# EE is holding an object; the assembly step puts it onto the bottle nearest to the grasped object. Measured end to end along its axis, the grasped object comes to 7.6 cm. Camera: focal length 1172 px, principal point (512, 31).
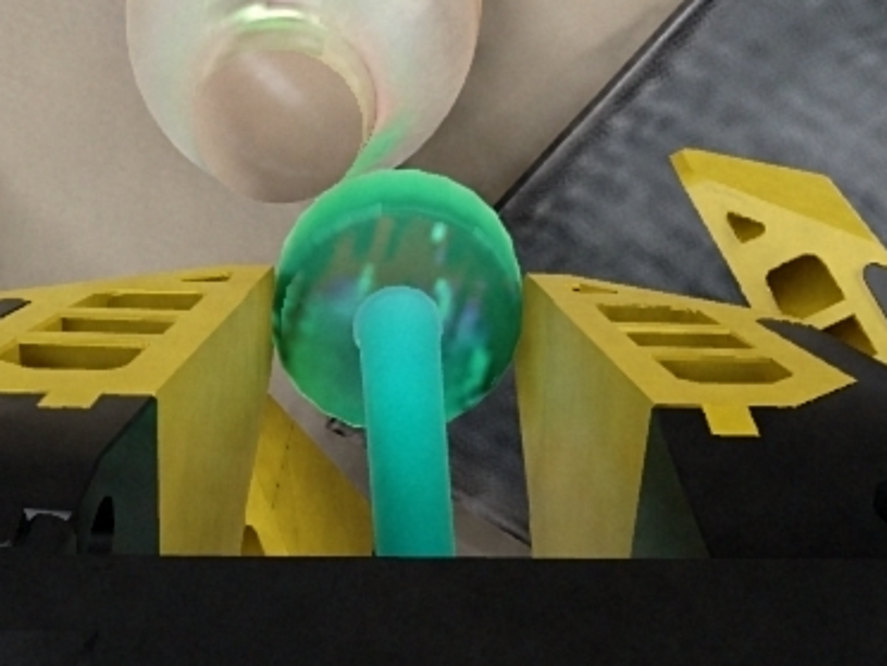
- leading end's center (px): (398, 280)
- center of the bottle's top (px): (278, 128)
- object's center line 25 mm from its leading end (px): (398, 378)
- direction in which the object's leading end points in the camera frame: [-0.09, -0.23, 0.97]
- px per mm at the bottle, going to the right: 7.1
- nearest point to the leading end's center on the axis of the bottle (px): (265, 189)
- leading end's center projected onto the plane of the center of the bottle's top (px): (397, 212)

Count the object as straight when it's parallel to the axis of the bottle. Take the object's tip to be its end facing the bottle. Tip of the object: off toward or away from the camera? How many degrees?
Away, 5°

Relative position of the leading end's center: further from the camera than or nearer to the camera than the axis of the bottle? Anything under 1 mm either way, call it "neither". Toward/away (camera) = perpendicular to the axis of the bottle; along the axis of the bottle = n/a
further

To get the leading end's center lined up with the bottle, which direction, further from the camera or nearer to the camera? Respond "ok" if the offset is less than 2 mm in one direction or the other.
nearer
